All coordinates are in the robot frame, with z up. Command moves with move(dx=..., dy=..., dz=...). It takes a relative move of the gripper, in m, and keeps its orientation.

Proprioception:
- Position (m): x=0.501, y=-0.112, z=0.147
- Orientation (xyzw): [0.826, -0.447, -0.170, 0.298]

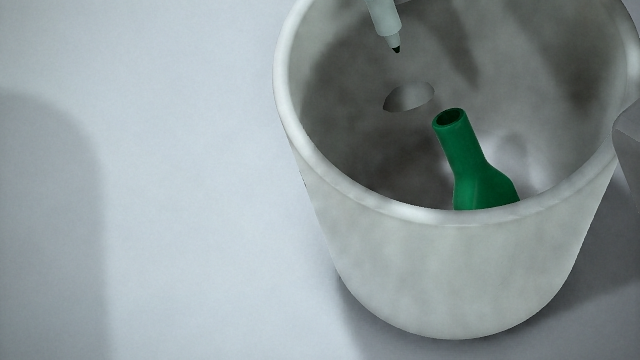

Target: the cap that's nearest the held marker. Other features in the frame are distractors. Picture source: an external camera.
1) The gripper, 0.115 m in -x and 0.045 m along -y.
move(dx=-0.115, dy=-0.045, dz=0.000)

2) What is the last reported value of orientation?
[0.826, -0.447, -0.170, 0.298]
